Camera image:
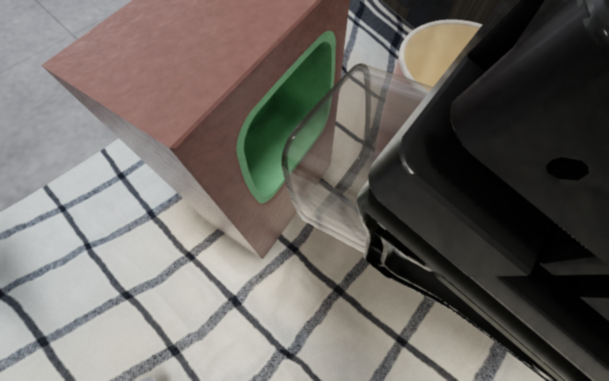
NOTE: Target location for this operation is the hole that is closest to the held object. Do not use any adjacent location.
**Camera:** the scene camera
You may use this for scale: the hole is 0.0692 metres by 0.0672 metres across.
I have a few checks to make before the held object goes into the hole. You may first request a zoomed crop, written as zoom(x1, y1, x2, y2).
zoom(180, 0, 500, 320)
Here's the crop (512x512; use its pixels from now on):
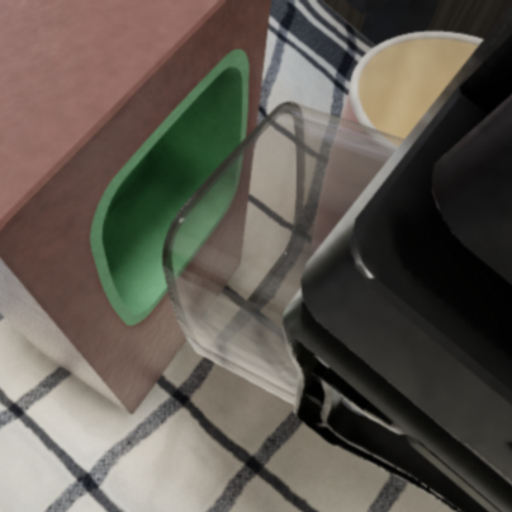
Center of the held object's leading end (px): (243, 238)
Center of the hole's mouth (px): (183, 205)
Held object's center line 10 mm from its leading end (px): (272, 251)
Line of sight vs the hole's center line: 68°
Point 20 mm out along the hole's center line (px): (237, 234)
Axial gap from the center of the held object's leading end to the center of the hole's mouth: 23 mm
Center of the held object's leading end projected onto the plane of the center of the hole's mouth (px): (182, 205)
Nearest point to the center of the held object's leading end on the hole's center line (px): (244, 238)

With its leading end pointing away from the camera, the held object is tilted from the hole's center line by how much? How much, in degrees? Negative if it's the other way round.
+12

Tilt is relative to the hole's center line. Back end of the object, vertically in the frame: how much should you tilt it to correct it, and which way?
4°, down

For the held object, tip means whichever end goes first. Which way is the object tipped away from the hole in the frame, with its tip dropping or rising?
dropping

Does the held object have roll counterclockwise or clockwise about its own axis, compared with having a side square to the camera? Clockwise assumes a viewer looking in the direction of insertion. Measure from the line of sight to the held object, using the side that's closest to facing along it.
Clockwise

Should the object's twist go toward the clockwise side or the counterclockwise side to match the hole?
counterclockwise

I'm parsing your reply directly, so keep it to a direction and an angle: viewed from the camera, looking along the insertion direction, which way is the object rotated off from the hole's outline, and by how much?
clockwise 3°
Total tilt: 12°
